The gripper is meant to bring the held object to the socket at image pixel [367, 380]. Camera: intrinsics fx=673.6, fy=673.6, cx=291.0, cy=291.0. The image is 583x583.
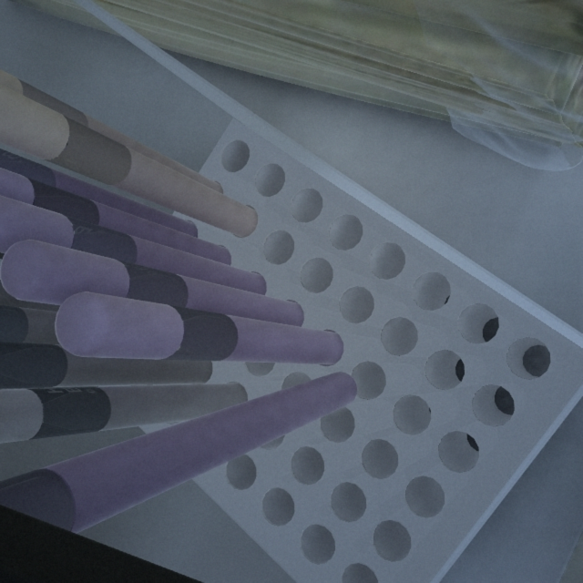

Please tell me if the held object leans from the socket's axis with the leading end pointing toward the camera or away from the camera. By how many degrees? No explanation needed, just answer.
2° toward
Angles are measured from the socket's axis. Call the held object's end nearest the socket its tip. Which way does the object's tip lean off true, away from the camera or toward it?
Toward
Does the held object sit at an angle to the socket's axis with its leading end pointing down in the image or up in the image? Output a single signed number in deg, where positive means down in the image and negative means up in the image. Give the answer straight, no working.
-7
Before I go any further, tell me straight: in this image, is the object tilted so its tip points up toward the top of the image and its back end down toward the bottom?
Yes
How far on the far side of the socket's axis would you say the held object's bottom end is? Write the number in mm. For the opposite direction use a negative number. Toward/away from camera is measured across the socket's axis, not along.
+5.5
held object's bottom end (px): [342, 388]
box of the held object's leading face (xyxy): [327, 371, 358, 404]
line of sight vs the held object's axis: 22°
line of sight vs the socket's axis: 17°
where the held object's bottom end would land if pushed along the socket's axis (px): [347, 387]
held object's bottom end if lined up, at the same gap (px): [363, 380]
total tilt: 7°
